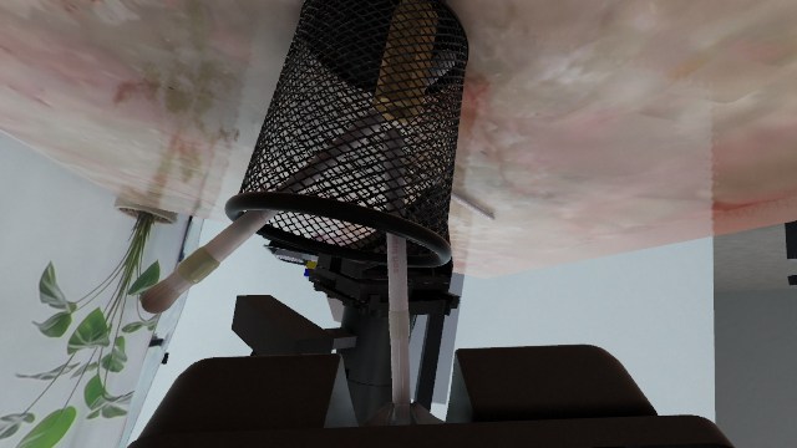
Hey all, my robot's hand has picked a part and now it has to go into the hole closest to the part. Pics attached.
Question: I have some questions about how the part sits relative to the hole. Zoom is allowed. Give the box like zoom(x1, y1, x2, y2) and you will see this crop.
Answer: zoom(330, 70, 460, 200)
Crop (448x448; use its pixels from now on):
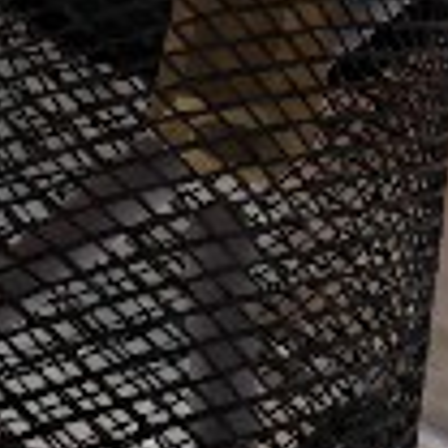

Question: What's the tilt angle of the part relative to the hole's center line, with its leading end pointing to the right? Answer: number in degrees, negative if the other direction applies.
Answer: -14

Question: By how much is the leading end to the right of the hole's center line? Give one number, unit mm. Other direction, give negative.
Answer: 0.3

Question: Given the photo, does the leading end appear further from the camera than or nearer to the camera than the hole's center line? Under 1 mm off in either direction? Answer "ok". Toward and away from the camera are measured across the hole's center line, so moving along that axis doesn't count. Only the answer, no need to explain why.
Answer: Further

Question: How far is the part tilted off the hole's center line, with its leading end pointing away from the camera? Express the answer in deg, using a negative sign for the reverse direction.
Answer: -14
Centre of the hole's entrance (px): (228, 142)
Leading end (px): (217, 206)
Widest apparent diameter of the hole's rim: 78 px
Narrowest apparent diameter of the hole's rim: 40 px
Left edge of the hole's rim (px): (189, 133)
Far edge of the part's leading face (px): (214, 212)
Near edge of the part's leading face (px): (220, 199)
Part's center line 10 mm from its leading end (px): (220, 297)
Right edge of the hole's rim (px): (266, 150)
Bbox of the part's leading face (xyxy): [189, 199, 244, 212]
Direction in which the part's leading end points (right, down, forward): [-0.03, -1.00, -0.02]
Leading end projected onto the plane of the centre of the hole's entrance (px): (228, 150)
